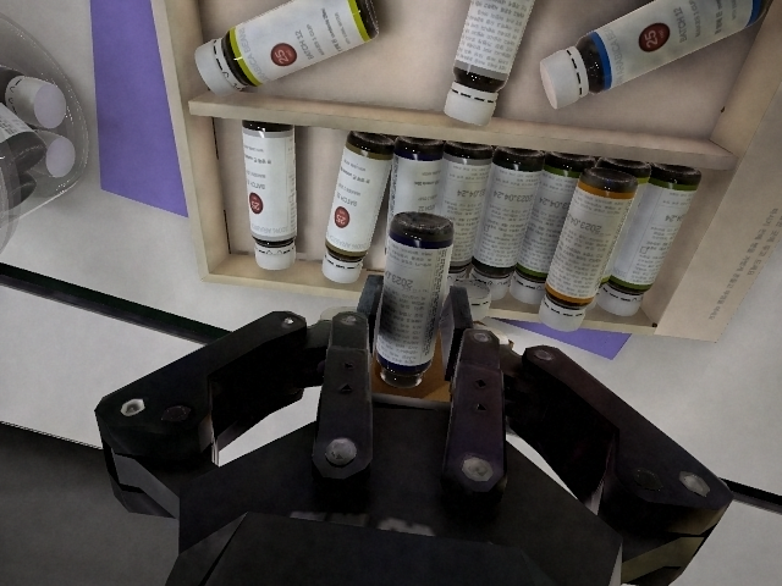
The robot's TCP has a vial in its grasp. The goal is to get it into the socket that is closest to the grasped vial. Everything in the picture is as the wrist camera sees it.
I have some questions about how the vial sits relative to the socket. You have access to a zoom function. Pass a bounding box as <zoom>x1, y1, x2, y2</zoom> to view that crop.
<zoom>190, 140, 580, 530</zoom>
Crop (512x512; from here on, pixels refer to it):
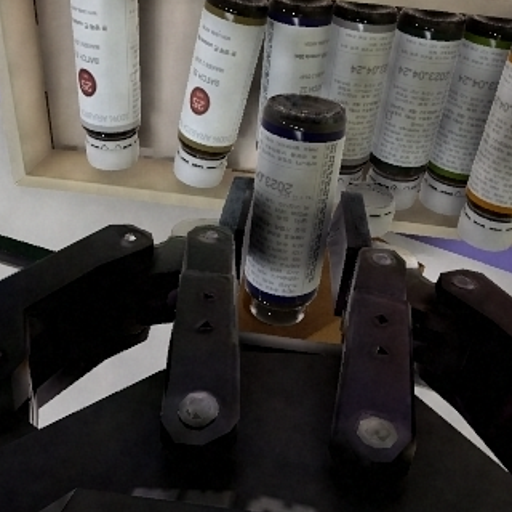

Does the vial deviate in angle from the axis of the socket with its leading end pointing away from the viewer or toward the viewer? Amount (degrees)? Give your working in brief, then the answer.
Leading end at (277, 308)
50 mm back along its center line: (297, 170)
If it were straight, that would be at (296, 177)
The difference has a component of 7.3 px away from the viewer
At about 1.68 px/mm, that's 7.3 / 1.68 = 4.3 mm
Its back end leans asin(4.3 / 50) = 5° that way, so its leading end points toward the viewer
=> 5 degrees toward

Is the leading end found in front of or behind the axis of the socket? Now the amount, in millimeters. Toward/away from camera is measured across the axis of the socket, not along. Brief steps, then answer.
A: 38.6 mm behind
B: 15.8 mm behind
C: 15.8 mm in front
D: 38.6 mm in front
Leading end at (277, 308), socket at (275, 301)
Gap along the axis ≈ 11.5 mm
Pushed straight in, it lands at (274, 333)
Its miss has a component of 31.2 px toward the viewer
Scale that way ≈ 1.97 px/mm
Offset = 31.2 / 1.97 = 15.8 mm
=> C

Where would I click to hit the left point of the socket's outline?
(242, 296)

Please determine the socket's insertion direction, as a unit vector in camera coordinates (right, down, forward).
[-0.09, 0.84, 0.53]

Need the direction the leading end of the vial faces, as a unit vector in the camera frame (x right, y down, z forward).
[-0.10, 0.89, 0.45]
